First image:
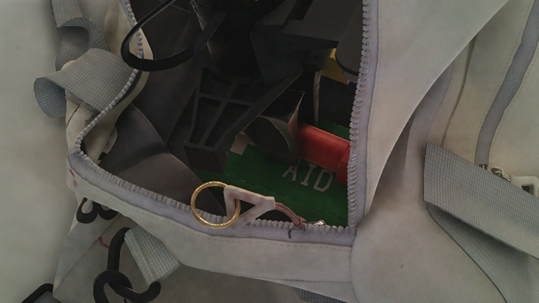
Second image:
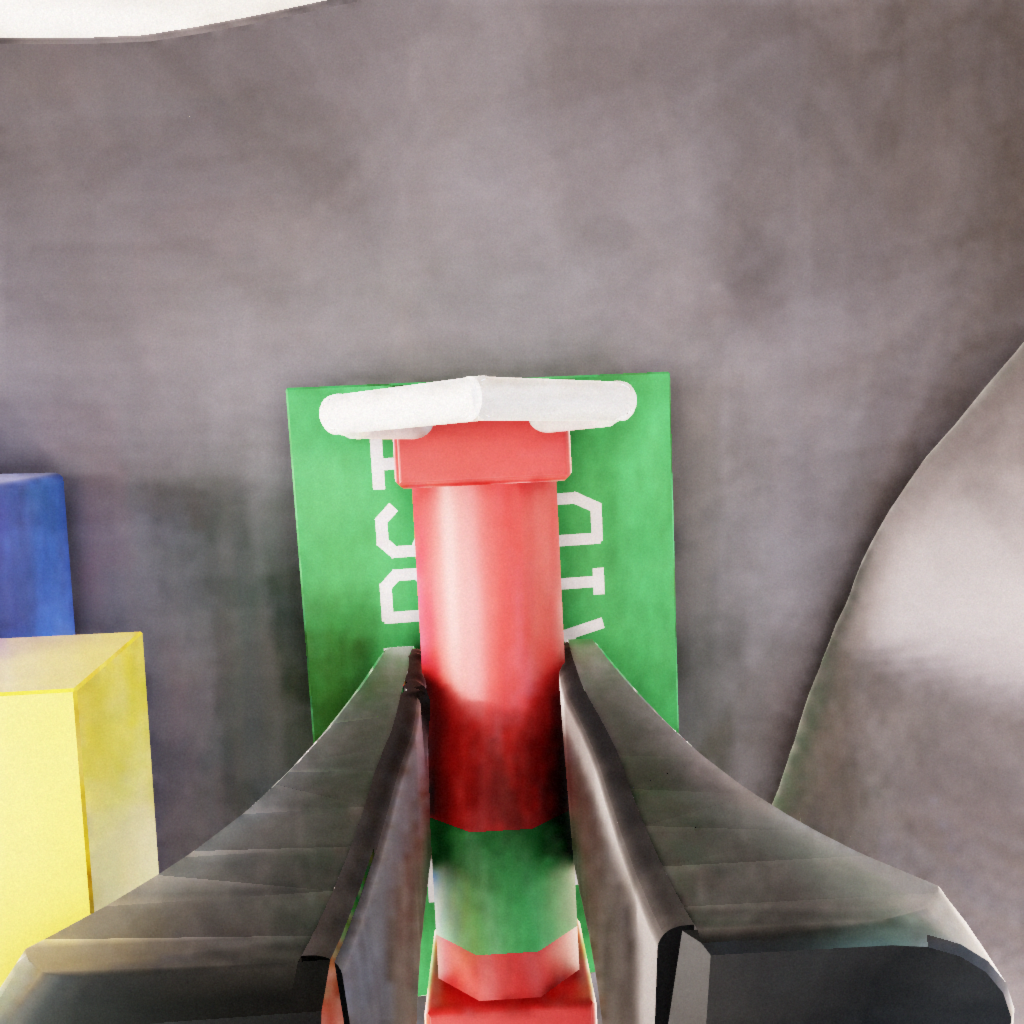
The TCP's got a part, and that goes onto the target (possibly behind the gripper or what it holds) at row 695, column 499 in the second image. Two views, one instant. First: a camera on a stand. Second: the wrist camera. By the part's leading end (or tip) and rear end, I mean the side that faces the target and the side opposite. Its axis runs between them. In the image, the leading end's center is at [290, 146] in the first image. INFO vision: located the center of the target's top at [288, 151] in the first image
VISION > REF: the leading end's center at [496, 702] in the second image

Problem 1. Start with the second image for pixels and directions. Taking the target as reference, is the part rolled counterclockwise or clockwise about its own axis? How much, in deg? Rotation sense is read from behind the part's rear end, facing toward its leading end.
0 degrees
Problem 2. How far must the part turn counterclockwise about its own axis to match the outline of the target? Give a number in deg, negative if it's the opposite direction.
0
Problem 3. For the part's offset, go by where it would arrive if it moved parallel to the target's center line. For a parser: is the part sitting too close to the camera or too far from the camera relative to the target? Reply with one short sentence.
It is too close to the camera.
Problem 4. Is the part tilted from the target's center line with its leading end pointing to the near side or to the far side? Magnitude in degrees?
Far side, 6 degrees
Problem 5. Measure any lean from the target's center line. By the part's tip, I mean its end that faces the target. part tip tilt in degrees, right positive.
4
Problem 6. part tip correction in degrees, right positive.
-4
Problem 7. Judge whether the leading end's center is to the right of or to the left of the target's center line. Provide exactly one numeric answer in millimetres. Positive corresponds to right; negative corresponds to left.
-0.9
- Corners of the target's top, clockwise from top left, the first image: [232, 86], [383, 140], [347, 219], [193, 163]
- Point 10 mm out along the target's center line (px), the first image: [288, 143]
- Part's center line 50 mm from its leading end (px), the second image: [500, 846]
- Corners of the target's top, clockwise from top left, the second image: [282, 385], [672, 368], [687, 963], [331, 1011]
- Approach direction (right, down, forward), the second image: [-0.13, -0.11, 0.98]
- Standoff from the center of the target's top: 4.9 mm
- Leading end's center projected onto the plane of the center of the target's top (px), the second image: [492, 691]
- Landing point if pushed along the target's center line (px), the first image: [290, 150]
